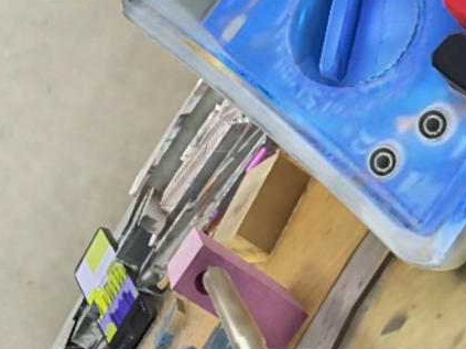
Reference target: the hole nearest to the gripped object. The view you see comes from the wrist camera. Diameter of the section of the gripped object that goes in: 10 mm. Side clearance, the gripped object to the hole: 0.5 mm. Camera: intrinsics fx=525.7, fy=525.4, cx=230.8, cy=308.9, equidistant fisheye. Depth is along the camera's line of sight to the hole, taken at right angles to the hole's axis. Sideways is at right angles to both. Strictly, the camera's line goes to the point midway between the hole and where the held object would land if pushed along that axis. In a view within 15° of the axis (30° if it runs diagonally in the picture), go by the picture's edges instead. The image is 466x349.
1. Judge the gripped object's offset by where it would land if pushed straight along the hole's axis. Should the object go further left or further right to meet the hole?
left

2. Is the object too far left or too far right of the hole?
right

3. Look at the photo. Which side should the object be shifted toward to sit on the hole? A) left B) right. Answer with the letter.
A

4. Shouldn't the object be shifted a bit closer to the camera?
No

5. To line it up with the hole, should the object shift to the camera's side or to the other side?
the other side

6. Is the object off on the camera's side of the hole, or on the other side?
the camera's side

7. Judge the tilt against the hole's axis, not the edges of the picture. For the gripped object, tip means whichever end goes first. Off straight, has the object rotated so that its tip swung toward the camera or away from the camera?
Toward the camera

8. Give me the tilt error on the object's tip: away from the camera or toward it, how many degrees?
Toward the camera, 4°

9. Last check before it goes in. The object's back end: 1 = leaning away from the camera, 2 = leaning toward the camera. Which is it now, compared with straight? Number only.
1
